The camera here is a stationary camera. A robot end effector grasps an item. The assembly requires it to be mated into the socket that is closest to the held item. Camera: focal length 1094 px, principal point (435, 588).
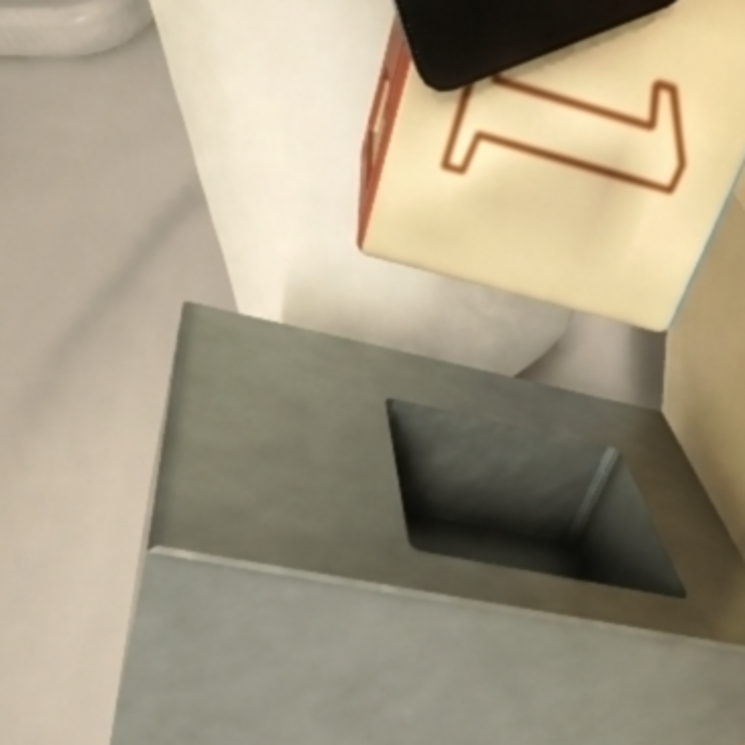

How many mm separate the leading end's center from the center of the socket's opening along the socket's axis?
34.1 mm
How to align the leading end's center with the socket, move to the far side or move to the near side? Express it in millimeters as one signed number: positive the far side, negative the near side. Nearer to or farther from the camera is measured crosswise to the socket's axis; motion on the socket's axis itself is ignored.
15.0
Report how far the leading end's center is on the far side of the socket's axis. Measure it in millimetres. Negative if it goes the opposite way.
-15.0
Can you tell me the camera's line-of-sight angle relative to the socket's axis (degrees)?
61°
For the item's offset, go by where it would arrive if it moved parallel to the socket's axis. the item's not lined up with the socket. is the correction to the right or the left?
to the right
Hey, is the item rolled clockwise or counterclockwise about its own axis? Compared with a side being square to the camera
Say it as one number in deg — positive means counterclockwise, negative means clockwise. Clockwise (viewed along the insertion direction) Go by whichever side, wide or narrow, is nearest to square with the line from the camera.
11
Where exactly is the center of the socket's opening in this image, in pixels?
(527, 492)
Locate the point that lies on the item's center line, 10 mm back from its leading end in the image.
(534, 141)
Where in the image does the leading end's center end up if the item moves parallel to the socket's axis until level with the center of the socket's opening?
(407, 510)
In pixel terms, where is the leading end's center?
(502, 240)
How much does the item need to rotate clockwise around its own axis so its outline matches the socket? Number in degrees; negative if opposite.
-5
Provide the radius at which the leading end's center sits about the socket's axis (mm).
20.0 mm
